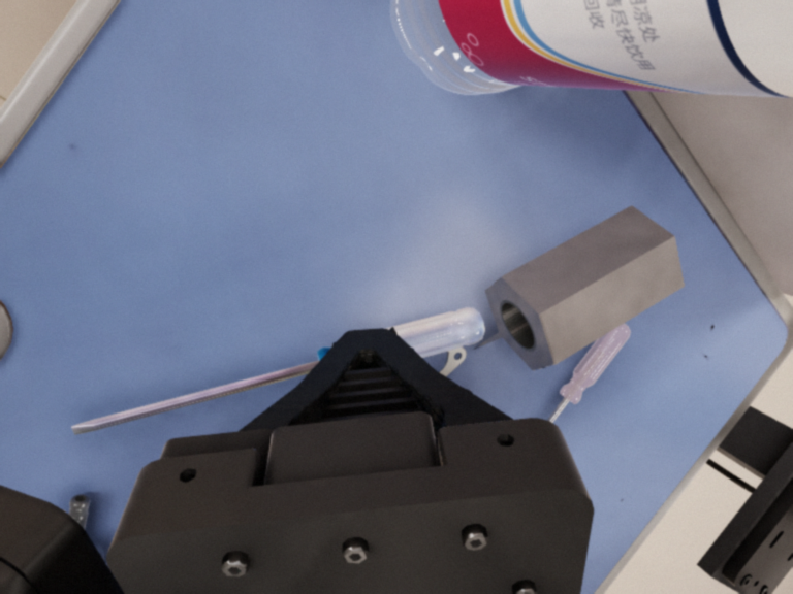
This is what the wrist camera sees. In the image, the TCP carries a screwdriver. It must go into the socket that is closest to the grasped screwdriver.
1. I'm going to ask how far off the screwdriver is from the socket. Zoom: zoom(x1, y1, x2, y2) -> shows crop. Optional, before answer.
zoom(390, 230, 610, 450)
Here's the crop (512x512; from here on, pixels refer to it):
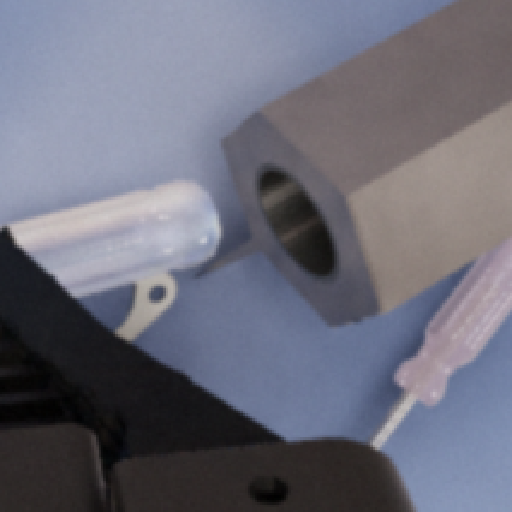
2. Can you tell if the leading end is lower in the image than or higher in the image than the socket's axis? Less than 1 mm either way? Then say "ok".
higher
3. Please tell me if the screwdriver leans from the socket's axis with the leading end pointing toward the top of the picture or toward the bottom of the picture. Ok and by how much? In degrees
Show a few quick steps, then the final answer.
Leading end at x=212, y=216
20 mm back along its center line: x=82, y=250
If it were straight, that would be at x=95, y=282
The difference has a component of 33.8 px toward the top of the picture
At about 7.13 px/mm, that's 33.8 / 7.13 = 4.7 mm
Its tail end leans asin(4.7 / 20) = 14° that way, so its leading end points toward the bottom of the picture
Answer: down, 14 deg
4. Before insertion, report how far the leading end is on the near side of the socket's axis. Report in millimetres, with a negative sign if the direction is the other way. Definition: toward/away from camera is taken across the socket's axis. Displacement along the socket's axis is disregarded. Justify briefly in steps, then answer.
Leading end at x=212, y=216, socket at x=296, y=223
Gap along the axis ≈ 8.9 mm
Pushed straight in, it lands at x=262, y=187
Its miss has a component of 10.3 px to the far side
Scale that way ≈ 2.7 px/mm
Offset = 10.3 / 2.7 = 3.8 mm
Answer: -3.8
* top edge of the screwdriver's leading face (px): x=202, y=183
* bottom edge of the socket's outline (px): x=327, y=275
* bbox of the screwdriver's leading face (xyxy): [197, 182, 227, 249]
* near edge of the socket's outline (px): x=318, y=212
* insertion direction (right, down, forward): [0.86, -0.45, 0.24]
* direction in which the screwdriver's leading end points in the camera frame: [0.95, -0.23, 0.22]
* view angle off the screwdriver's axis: 70 deg
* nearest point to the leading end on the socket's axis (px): x=245, y=252
